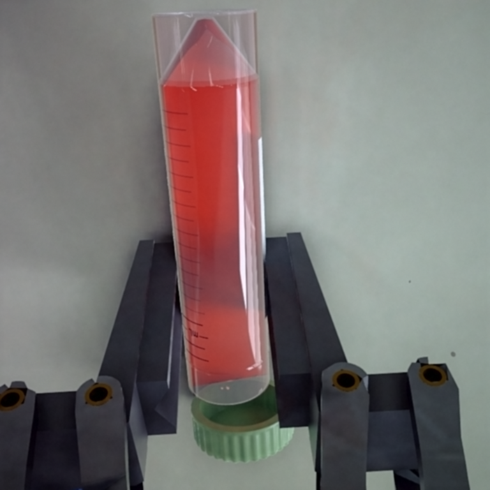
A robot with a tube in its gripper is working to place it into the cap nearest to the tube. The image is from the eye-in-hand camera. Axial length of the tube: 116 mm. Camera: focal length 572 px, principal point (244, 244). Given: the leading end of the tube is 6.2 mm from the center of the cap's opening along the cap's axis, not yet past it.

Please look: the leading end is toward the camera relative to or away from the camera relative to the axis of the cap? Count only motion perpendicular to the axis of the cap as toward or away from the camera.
away
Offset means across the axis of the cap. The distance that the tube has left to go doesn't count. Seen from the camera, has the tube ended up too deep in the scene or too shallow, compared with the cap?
Too deep
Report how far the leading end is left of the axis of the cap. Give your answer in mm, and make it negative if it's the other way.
+3.6
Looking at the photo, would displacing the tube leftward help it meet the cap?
No
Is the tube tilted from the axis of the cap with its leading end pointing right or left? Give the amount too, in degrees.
1° left
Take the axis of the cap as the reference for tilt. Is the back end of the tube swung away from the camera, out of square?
No
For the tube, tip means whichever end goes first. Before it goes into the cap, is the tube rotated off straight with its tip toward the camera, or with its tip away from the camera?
It's rotated with its tip away from the camera.
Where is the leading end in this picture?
(229, 379)
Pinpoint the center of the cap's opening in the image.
(241, 401)
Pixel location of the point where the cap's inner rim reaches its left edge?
(199, 405)
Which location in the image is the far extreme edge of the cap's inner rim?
(239, 380)
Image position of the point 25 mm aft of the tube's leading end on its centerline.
(225, 316)
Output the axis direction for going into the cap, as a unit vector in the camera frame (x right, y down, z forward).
[0.06, 0.96, 0.29]
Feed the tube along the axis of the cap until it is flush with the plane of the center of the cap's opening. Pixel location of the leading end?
(230, 395)
